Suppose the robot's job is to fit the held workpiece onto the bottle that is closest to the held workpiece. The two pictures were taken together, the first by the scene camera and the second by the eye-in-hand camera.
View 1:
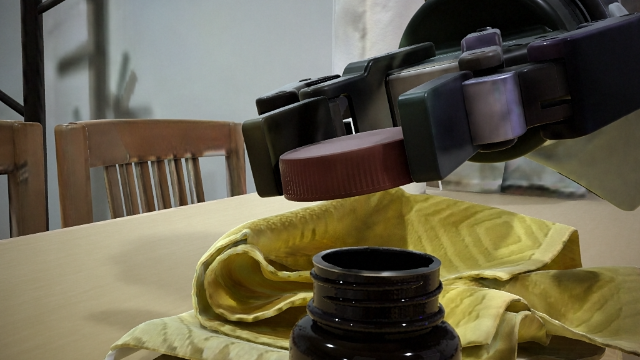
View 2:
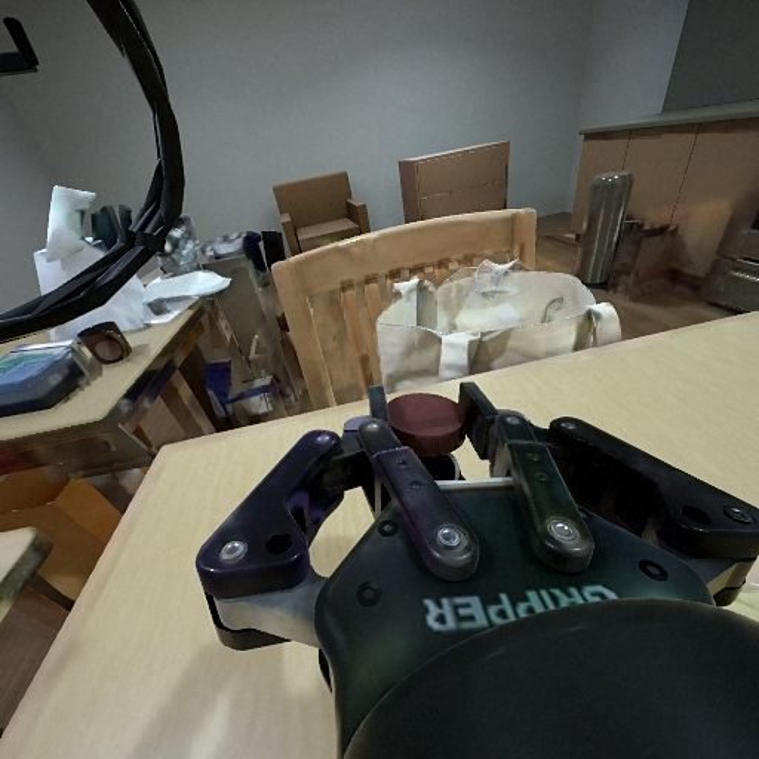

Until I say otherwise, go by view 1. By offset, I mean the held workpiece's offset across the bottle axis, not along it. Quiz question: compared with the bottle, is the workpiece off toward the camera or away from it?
Toward it
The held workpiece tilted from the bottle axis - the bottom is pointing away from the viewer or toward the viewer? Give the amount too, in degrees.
4 degrees away
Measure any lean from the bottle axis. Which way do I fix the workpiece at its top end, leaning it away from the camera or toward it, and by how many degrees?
Away from the camera, 4°
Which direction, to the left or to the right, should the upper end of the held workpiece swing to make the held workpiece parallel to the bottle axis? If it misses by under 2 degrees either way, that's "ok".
Right
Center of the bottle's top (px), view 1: [376, 258]
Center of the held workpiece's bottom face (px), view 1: [361, 181]
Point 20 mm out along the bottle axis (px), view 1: [378, 185]
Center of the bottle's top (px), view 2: [425, 469]
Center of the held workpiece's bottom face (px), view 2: [423, 430]
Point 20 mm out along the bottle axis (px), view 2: [421, 442]
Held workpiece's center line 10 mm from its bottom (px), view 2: [423, 413]
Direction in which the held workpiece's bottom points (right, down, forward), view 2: [0.01, 0.90, 0.43]
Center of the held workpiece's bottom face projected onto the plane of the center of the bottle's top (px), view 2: [426, 459]
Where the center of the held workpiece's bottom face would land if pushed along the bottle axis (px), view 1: [360, 261]
